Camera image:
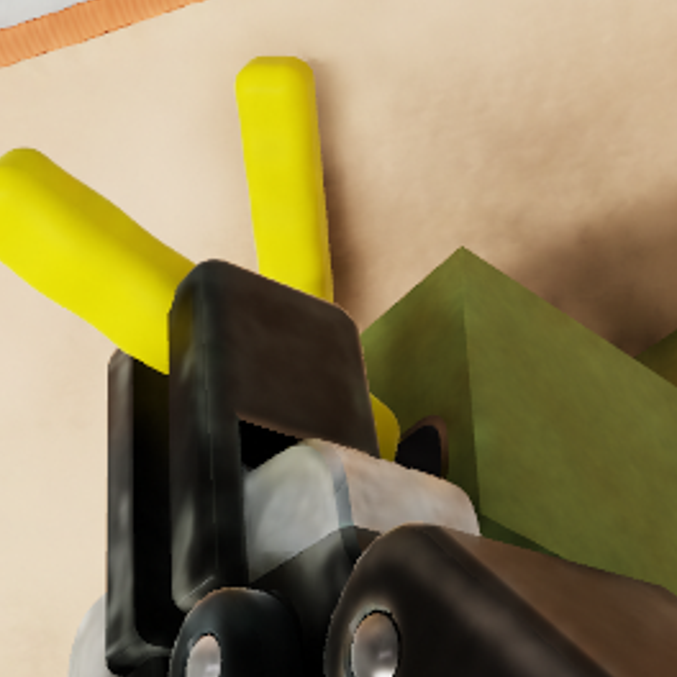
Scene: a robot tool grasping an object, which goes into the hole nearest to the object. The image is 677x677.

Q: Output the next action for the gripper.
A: Tilt the object's back end 7° down in the image and 7° toward the camera, pivoting on its leading end. Shift the object 6 mm toward the camera. Then push it straight in.
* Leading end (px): (378, 464)
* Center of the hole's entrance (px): (405, 477)
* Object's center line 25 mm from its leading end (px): (209, 343)
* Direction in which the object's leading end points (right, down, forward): [0.77, 0.59, 0.24]
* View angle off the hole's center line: 59°
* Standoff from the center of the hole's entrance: 0 mm
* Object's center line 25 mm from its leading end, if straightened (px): (201, 371)
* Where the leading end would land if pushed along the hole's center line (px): (381, 466)
